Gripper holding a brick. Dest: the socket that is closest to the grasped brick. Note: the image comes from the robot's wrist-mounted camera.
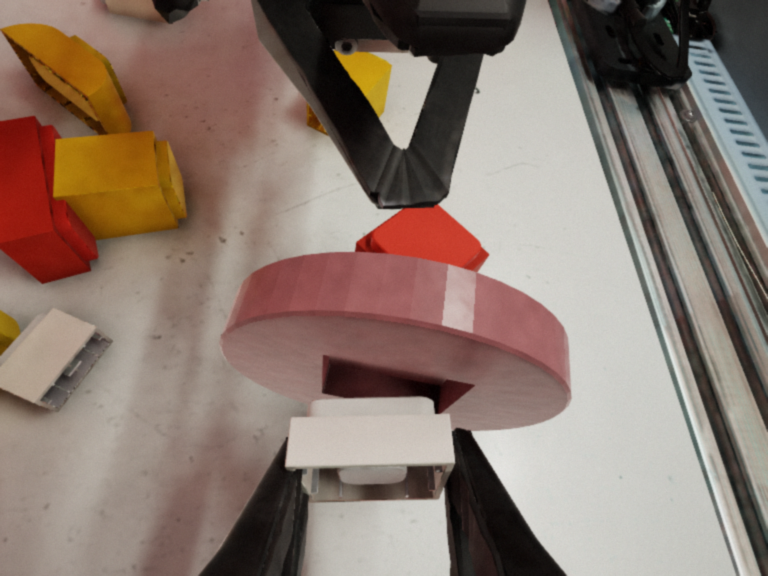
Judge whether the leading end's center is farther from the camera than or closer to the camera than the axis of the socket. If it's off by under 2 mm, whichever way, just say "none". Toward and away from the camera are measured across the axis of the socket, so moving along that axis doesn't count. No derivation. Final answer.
none
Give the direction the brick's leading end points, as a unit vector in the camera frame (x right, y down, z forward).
[-0.02, -0.79, 0.61]
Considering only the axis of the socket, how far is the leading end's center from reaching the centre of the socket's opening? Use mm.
8 mm
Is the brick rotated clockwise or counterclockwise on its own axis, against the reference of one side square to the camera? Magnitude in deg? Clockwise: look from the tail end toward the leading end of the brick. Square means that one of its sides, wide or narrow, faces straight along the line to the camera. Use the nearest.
1 degree counterclockwise
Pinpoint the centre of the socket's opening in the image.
[388, 389]
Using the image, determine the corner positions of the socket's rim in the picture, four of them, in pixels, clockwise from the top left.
[322, 354], [475, 385], [437, 415], [321, 393]
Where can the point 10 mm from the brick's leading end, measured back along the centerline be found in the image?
[372, 464]
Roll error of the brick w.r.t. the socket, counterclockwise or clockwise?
counterclockwise
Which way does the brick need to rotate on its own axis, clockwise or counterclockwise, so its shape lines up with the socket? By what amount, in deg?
9 degrees clockwise
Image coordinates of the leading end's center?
[372, 420]
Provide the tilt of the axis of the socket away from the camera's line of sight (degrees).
75
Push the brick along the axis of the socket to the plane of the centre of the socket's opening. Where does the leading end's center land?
[377, 388]
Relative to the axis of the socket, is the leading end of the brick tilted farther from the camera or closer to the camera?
farther
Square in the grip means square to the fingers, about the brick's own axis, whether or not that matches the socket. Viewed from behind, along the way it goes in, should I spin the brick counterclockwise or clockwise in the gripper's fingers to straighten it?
clockwise
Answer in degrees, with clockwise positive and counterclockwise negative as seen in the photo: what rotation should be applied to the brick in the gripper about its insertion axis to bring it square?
+2°
